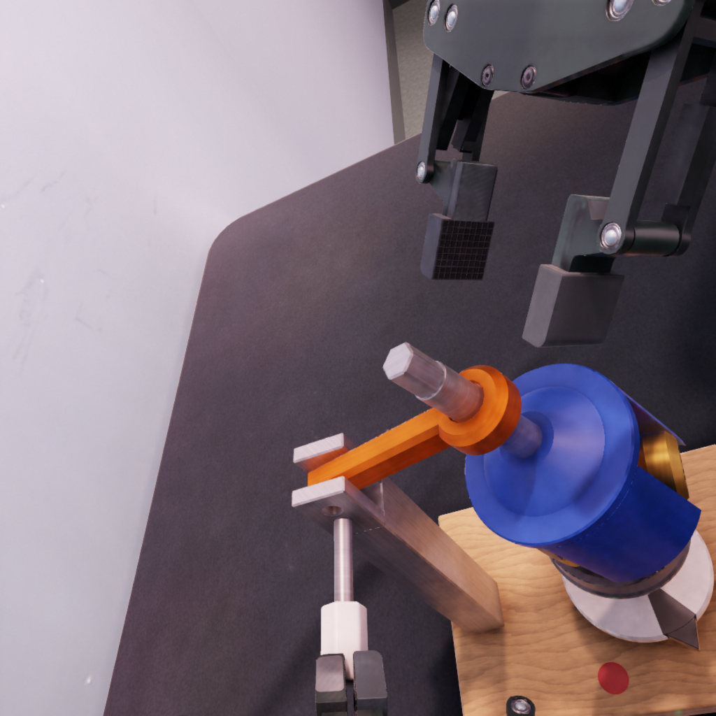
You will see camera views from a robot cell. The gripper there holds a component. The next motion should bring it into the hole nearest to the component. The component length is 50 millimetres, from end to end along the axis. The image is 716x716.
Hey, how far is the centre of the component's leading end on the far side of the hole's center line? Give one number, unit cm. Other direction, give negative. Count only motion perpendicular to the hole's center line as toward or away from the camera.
0.41
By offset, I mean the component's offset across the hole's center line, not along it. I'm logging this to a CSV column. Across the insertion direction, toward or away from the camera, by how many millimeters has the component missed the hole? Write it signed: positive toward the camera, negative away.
-4.1
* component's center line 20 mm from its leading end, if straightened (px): (343, 578)
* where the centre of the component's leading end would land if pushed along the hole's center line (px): (342, 516)
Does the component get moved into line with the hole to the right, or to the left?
left
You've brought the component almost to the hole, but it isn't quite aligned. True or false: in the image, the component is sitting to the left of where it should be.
False
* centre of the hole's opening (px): (332, 510)
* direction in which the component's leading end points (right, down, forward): [-0.03, -0.82, 0.58]
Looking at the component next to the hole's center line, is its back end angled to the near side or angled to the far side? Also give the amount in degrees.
4.5° to the far side
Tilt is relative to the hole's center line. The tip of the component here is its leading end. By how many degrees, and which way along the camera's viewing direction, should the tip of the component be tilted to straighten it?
4.5° away from the camera
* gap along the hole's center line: 0.11 cm
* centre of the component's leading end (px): (342, 519)
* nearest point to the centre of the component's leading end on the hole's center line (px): (332, 513)
